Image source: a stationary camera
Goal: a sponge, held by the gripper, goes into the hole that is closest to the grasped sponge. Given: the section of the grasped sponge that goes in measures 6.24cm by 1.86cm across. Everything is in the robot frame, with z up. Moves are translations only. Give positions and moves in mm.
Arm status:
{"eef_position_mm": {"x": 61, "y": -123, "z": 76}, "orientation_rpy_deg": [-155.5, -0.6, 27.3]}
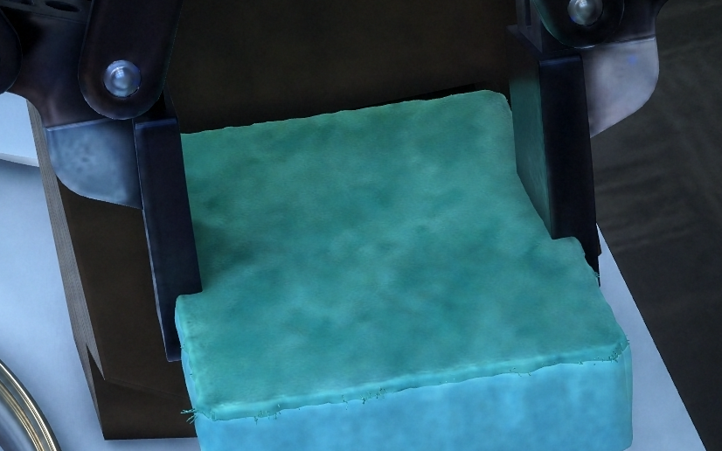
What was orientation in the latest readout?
[-155.5, -0.6, 27.3]
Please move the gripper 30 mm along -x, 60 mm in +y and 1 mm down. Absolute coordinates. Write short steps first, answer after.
Now at {"x": 61, "y": -123, "z": 76}
Move by {"x": -30, "y": 60, "z": -1}
x: 61 - 30 = 31
y: -123 + 60 = -63
z: 76 - 1 = 75
=> {"x": 31, "y": -63, "z": 75}
